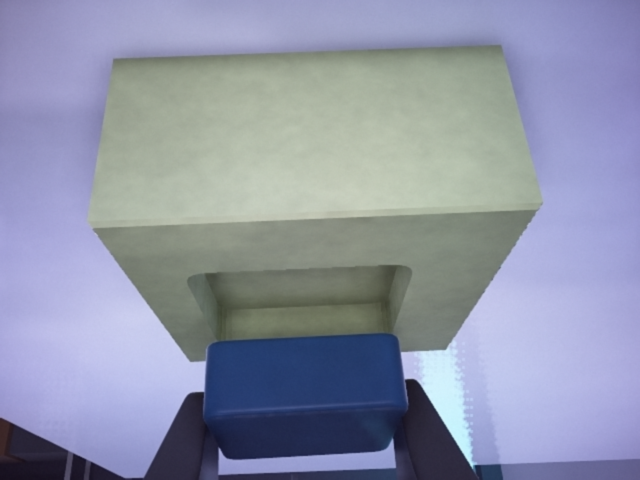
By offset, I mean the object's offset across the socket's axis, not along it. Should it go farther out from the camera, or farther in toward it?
Farther in toward the camera, 12.1 mm.
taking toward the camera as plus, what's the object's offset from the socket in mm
-12.1 mm
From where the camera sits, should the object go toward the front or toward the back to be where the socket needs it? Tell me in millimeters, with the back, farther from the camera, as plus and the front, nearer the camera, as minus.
-12.1 mm
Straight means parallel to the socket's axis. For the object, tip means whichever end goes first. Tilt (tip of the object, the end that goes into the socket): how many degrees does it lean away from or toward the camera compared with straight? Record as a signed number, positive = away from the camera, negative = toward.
4.8°
